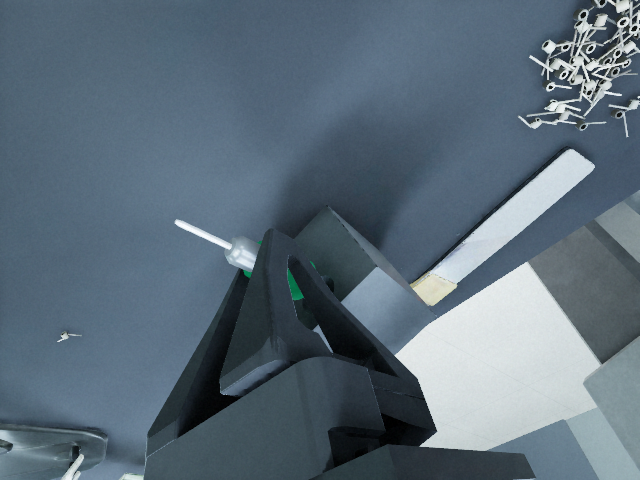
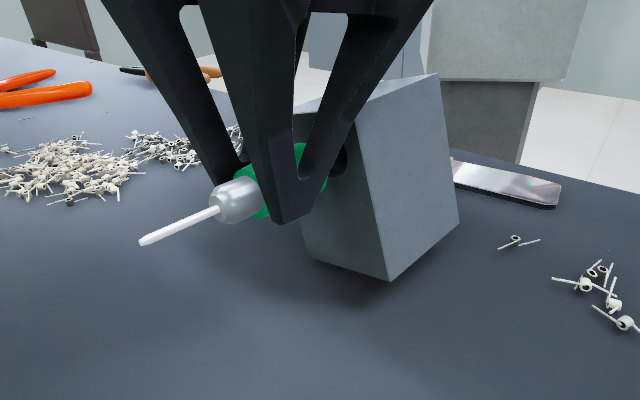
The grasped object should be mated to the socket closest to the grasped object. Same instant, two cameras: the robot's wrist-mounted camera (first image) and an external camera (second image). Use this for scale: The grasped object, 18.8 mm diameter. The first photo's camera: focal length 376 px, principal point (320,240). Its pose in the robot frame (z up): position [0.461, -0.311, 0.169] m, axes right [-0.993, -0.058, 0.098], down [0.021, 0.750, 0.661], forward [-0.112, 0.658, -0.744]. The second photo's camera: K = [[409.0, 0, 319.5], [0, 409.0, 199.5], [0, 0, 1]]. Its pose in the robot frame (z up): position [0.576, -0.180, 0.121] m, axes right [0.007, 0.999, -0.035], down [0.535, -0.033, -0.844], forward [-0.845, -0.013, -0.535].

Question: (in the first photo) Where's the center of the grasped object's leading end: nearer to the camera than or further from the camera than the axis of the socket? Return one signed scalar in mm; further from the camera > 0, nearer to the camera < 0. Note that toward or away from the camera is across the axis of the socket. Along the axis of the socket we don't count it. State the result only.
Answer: 2.3
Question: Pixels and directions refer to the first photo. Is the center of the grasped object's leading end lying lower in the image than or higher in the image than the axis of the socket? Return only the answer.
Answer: higher
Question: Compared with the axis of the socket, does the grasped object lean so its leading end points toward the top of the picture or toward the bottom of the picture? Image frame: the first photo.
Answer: up
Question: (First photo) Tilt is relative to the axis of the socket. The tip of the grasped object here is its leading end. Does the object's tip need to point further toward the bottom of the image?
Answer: Yes
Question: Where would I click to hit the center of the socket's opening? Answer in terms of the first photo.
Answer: (317,294)
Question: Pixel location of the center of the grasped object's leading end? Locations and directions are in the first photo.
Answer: (303,281)
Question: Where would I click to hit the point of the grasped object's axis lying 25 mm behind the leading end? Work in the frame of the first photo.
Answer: (258,260)
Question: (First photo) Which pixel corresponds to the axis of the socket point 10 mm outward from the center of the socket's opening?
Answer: (303,284)
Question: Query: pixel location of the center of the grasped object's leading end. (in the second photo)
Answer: (308,168)
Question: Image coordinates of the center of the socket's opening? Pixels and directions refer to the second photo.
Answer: (326,152)
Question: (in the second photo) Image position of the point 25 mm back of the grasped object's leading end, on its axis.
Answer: (254,192)
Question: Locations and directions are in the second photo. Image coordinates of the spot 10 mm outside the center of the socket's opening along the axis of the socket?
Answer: (306,161)
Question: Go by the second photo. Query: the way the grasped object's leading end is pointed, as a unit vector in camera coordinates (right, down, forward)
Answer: [0.64, -0.35, 0.68]
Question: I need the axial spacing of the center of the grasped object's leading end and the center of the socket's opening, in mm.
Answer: 9.4 mm
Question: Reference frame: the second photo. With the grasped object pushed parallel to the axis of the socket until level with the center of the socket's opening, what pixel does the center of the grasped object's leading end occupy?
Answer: (327,159)
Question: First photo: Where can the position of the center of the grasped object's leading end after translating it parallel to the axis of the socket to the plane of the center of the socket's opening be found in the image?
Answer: (317,290)
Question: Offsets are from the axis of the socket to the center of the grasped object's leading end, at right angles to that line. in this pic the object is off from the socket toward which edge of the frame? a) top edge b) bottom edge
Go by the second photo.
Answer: b
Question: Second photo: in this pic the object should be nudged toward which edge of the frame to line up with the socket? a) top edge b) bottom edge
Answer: a
